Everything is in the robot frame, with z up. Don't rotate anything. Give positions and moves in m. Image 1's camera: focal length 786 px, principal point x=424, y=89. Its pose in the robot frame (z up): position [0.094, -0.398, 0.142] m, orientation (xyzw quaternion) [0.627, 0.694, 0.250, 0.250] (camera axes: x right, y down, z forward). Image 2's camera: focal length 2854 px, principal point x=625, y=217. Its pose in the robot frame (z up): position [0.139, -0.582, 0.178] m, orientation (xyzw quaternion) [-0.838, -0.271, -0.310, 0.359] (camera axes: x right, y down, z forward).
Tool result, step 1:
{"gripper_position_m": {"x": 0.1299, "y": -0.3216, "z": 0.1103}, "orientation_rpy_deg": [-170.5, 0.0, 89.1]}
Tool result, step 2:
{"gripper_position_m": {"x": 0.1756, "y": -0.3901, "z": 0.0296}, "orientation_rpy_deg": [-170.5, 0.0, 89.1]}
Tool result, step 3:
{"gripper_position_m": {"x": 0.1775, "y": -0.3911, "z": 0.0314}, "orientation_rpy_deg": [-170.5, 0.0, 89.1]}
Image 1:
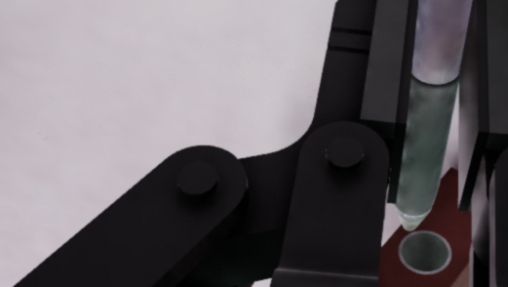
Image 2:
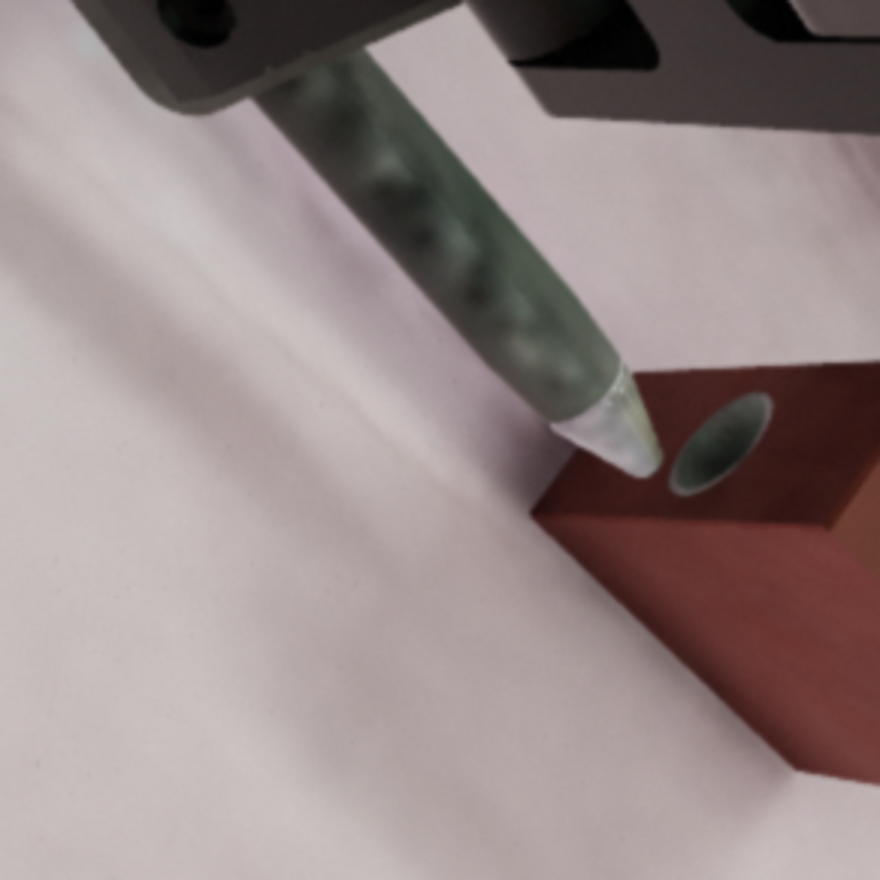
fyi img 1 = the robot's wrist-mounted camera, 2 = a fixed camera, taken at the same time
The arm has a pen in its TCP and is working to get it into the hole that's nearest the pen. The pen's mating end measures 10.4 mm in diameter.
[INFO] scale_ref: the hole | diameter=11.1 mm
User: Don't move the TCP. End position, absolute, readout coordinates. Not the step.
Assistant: {"x": 0.1775, "y": -0.3911, "z": 0.0314}
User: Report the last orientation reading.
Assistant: [-170.5, 0.0, 89.1]
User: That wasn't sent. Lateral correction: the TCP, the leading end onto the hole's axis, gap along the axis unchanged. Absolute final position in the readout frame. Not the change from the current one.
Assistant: {"x": 0.1775, "y": -0.3869, "z": 0.0359}
